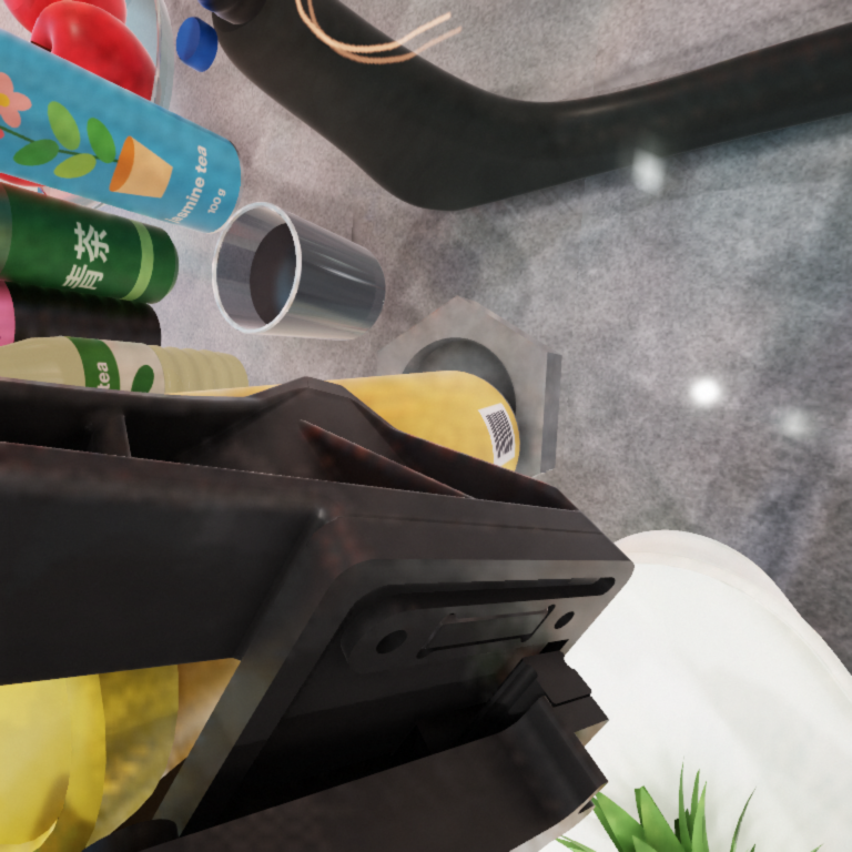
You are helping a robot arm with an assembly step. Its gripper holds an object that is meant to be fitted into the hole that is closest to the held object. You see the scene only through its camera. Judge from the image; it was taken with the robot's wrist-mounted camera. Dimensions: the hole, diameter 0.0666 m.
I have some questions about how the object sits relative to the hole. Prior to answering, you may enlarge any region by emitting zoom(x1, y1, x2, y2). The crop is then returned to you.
zoom(260, 270, 630, 640)
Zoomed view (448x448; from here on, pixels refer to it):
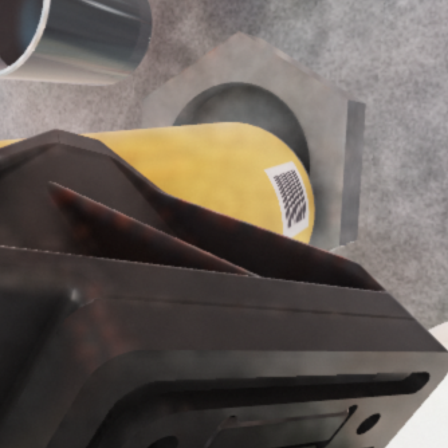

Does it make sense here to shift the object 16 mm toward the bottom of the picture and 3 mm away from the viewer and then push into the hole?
No. That move goes the wrong way. Tilt the object's tail end 5° toward the top of the picture and 7° away from the viewer, pivoting on its leading end. Shift the object 16 mm toward the top of the picture and 3 mm away from the viewer. Then guide it straight in.

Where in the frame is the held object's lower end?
(233, 206)

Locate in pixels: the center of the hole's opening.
(231, 166)

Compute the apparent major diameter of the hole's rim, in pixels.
167 px

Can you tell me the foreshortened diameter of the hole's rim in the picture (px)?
146 px

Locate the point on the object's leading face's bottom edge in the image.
(242, 287)

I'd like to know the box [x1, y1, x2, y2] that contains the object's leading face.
[160, 123, 315, 286]

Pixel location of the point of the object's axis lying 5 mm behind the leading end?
(228, 208)

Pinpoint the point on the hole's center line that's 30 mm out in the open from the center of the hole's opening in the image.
(191, 167)

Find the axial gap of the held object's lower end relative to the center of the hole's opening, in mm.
6 mm

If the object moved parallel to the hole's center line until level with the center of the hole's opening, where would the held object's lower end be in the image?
(240, 205)

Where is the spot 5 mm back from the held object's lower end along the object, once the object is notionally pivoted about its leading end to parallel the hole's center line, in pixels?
(227, 207)
